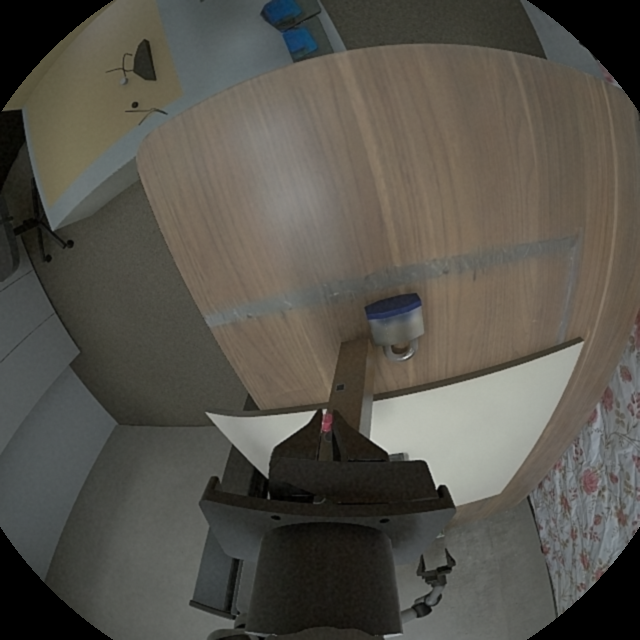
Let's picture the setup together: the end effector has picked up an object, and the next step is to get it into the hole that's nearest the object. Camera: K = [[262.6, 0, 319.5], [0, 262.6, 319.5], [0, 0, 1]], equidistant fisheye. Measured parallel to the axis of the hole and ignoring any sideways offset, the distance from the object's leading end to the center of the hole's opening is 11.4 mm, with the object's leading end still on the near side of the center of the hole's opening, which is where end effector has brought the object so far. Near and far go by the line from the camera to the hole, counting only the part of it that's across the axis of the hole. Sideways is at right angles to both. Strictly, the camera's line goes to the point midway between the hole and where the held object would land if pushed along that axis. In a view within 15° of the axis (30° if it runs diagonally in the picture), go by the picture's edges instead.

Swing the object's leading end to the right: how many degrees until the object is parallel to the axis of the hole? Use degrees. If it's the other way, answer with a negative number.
20
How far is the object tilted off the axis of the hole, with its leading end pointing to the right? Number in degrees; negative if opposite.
-20
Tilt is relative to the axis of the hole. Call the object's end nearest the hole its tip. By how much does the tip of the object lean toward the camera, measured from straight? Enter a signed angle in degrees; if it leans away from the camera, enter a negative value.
-15°
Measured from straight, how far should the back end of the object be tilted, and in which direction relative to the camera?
15°, away from the camera
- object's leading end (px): (326, 427)
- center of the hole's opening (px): (330, 435)
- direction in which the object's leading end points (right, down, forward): [-0.04, 0.82, 0.57]
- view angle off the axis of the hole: 38°
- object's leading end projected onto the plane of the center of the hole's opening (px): (331, 435)
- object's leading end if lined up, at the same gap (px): (325, 428)
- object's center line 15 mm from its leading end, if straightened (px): (318, 416)
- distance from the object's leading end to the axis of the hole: 0 mm
